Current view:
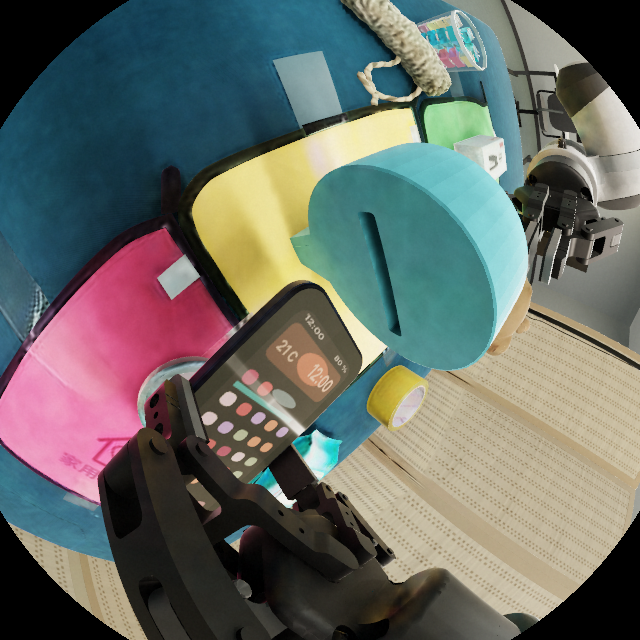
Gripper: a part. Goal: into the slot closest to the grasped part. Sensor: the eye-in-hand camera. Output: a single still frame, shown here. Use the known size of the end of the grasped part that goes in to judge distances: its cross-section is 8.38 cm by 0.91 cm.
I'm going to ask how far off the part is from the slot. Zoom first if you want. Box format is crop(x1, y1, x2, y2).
crop(150, 150, 510, 510)
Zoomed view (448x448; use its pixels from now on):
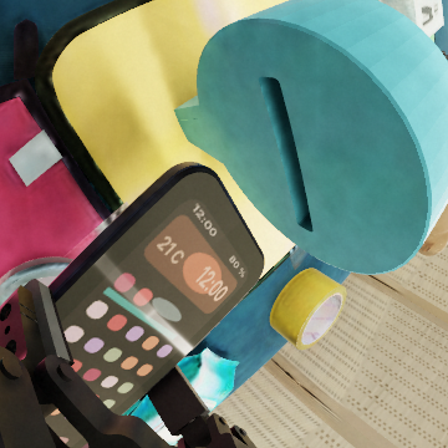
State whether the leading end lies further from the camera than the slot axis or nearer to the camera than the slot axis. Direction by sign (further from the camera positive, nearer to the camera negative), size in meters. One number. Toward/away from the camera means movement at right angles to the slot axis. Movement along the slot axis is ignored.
+0.0118
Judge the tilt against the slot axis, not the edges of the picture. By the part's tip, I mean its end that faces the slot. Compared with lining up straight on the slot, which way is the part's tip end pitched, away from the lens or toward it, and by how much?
Toward the lens, 4°
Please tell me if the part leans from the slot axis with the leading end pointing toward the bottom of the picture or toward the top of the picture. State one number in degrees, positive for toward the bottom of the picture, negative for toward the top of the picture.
-6
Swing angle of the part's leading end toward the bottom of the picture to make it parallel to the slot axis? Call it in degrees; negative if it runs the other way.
+6
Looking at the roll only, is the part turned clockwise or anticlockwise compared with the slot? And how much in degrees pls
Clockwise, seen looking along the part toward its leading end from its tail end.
1° clockwise
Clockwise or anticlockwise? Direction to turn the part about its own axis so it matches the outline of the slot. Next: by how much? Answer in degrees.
1° anticlockwise
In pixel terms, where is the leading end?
x=239, y=216
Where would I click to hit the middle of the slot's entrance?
x=291, y=165
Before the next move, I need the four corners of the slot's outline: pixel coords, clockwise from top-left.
x=257, y=76, x=278, y=78, x=313, y=233, x=297, y=224
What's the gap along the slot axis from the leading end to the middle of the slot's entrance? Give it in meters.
0.0307 m
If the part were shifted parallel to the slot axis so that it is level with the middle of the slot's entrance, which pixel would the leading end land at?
x=285, y=178
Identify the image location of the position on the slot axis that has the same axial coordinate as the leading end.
x=242, y=205
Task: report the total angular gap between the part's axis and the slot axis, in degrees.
7
